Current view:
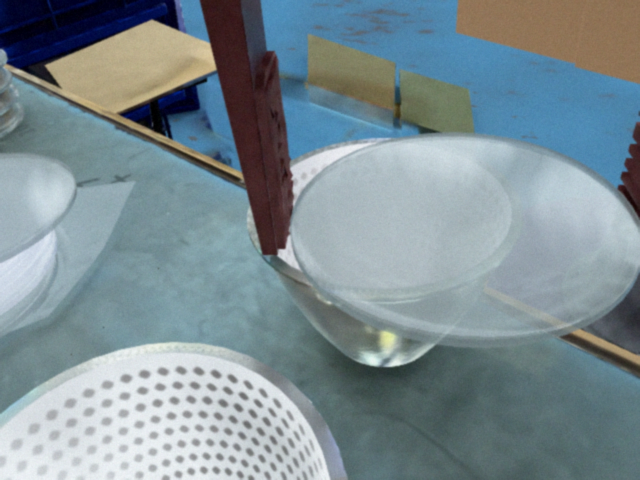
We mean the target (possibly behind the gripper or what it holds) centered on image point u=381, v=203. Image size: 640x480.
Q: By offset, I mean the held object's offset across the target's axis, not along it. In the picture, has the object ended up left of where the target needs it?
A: No
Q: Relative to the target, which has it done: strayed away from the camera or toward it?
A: toward
